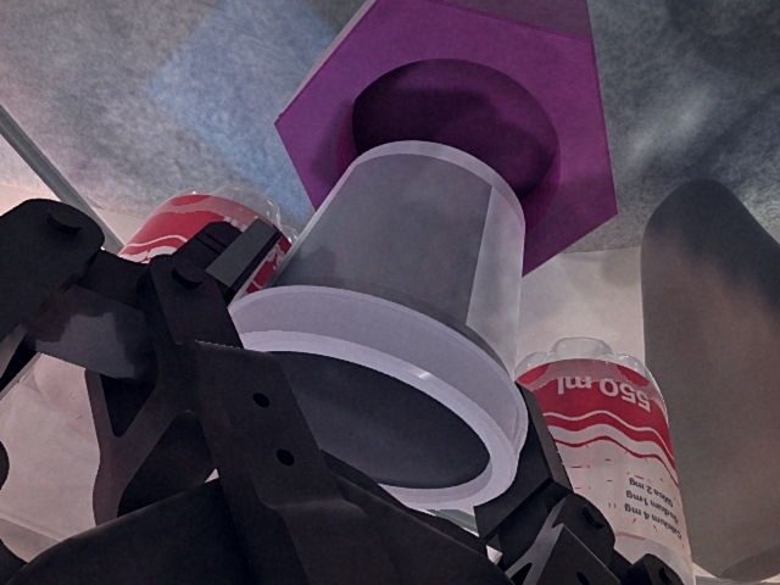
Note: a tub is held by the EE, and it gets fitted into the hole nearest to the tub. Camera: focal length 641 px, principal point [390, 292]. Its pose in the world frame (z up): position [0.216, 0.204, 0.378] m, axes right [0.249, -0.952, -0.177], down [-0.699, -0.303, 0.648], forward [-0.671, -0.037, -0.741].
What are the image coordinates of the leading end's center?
[430, 215]
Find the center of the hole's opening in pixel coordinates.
[445, 169]
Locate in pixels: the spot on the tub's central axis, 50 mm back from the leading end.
[376, 363]
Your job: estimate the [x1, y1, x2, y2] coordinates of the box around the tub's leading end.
[343, 138, 523, 277]
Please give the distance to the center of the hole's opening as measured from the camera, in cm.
17.9 cm
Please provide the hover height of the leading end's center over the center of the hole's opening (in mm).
8.6 mm
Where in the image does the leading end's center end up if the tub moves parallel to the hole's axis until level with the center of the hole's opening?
[434, 198]
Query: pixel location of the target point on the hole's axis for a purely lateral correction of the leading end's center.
[441, 186]
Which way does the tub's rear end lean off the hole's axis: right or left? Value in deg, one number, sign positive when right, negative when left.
-5.0
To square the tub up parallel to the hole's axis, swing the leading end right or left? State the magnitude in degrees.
left, 5.0°
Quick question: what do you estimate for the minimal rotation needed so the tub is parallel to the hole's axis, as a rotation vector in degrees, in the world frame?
[4, 11, 0]
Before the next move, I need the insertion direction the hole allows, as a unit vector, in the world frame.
[0.00, 0.00, -1.00]
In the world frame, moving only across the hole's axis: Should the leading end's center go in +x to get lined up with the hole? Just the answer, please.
yes
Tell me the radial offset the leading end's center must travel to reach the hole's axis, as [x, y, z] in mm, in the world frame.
[9.8, 0.0, 0.0]
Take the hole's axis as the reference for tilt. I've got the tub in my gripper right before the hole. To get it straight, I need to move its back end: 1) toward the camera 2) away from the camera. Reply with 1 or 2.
1
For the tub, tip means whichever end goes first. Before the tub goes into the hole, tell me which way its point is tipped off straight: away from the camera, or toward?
Toward
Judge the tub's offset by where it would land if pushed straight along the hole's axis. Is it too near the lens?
No
